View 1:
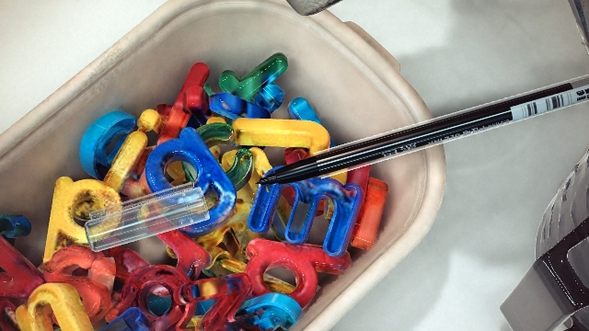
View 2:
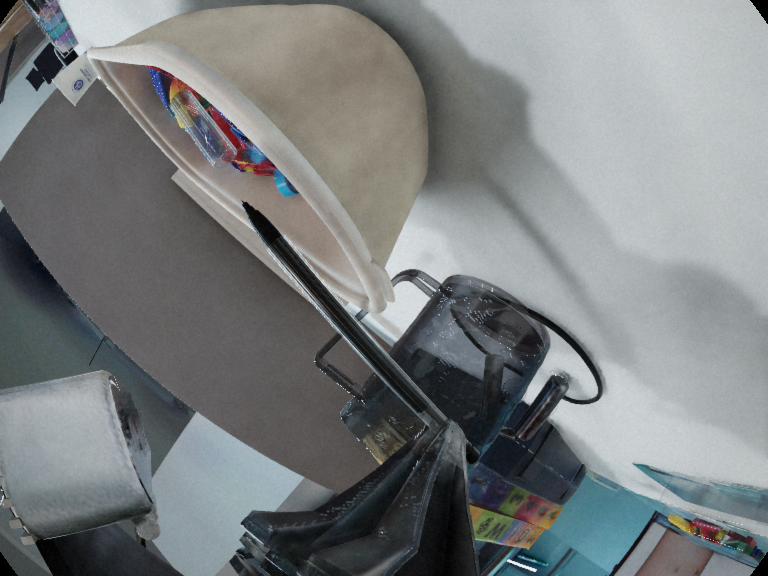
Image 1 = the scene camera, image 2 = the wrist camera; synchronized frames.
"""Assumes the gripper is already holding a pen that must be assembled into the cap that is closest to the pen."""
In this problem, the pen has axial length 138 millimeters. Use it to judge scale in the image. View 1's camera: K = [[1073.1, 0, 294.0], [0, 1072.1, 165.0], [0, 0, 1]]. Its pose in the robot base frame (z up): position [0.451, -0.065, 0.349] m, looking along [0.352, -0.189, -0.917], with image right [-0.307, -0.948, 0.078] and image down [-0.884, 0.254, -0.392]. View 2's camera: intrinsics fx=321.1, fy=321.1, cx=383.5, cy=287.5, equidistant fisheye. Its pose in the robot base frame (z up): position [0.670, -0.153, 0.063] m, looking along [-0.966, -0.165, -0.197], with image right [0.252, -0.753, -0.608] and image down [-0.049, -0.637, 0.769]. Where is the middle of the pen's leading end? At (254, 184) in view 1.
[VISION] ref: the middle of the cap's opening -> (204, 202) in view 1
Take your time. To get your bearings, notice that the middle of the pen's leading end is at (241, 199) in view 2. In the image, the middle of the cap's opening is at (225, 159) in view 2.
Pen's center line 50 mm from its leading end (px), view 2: (333, 310)
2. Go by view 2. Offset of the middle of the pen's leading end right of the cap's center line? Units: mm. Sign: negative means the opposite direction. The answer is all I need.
-4
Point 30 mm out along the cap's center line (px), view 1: (299, 174)
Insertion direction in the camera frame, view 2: [-0.63, -0.76, -0.16]
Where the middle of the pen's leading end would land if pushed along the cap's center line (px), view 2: (216, 166)
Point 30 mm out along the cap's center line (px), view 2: (274, 220)
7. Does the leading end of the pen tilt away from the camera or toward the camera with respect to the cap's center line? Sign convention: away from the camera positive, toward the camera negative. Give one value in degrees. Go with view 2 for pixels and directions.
0
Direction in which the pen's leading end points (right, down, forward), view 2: [-0.63, -0.75, -0.17]
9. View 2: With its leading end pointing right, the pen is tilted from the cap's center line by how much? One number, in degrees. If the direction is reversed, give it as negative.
-1
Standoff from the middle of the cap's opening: 16 mm
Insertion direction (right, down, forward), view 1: [-0.96, 0.29, -0.02]
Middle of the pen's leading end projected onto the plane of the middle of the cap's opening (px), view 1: (202, 199)
